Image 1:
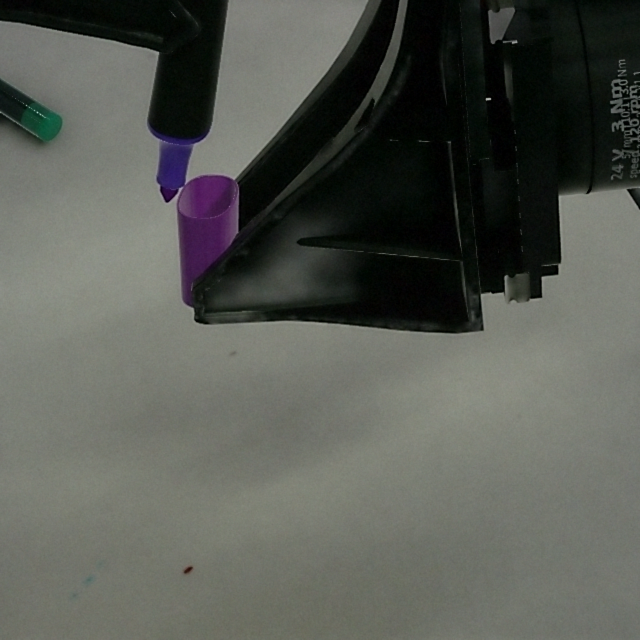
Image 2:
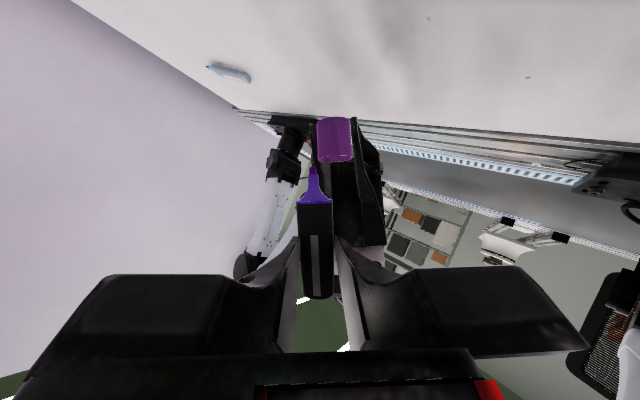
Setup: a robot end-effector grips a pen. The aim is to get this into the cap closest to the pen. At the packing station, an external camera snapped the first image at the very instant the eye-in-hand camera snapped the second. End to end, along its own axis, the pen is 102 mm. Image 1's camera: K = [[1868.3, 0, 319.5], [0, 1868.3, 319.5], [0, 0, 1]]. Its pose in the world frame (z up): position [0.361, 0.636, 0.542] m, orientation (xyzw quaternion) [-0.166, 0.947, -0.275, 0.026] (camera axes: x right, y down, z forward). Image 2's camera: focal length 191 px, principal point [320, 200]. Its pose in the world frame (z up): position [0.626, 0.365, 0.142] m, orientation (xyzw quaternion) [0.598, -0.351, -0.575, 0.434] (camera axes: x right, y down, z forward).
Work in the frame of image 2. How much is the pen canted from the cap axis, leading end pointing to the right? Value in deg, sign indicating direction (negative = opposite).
0.7

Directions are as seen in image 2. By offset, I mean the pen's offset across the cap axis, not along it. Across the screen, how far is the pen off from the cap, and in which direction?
17.3 mm to the left

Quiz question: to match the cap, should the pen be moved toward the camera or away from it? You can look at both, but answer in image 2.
Away from it

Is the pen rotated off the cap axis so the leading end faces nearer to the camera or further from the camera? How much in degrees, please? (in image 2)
10.1° nearer

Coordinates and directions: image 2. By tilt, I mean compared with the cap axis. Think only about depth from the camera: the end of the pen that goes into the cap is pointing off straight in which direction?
Toward the camera
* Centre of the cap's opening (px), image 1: [207, 196]
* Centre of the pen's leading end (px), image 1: [167, 202]
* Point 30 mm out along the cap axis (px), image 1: [204, 98]
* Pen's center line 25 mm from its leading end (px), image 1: [179, 122]
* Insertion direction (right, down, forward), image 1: [-0.01, 0.85, 0.52]
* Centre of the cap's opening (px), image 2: [335, 159]
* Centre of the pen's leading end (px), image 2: [312, 165]
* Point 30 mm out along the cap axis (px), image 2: [337, 197]
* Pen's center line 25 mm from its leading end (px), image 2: [314, 199]
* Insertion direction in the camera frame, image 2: [-0.05, -0.99, 0.09]
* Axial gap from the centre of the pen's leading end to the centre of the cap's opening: 6.2 mm
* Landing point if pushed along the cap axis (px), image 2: [312, 157]
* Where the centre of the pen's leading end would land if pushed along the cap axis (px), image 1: [168, 223]

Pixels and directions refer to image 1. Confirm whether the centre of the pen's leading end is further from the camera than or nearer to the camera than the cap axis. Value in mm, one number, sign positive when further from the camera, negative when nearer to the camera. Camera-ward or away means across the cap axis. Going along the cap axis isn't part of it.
-15.1

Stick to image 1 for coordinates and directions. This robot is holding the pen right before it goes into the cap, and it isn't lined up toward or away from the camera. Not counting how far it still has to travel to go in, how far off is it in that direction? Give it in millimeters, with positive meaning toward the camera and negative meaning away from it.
+15.1 mm
